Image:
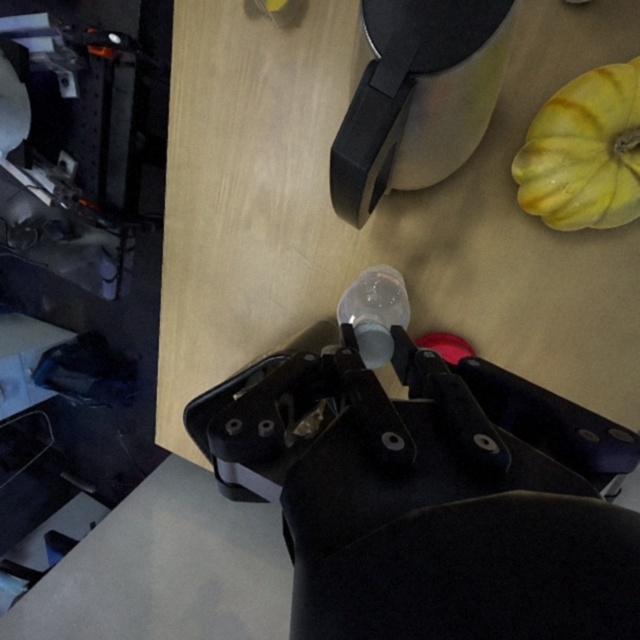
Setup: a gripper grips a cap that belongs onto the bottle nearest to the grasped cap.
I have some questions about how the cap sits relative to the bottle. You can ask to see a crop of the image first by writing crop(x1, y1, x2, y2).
crop(330, 290, 430, 390)
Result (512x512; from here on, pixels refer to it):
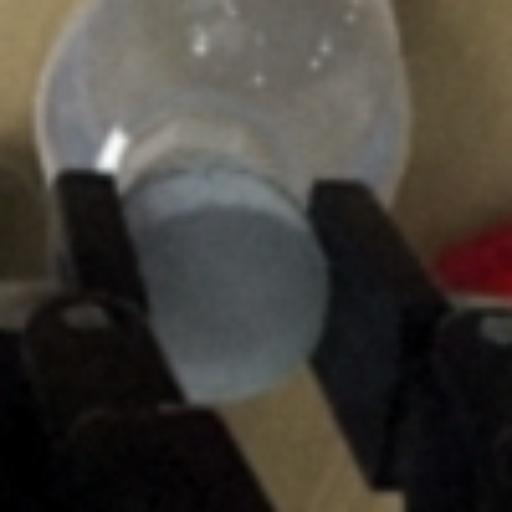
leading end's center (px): (201, 261)
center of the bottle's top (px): (191, 212)
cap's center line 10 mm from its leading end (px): (214, 298)
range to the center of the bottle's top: 19.4 cm
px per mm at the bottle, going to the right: 7.1
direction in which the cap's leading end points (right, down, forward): [0.01, -0.37, 0.93]
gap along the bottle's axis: 20 mm
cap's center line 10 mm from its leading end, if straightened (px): (193, 291)
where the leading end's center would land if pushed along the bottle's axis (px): (214, 209)
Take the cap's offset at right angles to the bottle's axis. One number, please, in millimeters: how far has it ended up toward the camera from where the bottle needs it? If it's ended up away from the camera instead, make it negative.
+1 mm
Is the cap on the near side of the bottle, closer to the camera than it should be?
Yes
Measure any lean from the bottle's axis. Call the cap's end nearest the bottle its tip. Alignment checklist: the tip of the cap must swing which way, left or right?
right
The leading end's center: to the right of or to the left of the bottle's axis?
right
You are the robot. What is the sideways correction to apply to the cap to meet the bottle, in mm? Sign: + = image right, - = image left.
-3 mm
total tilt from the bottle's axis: 15°
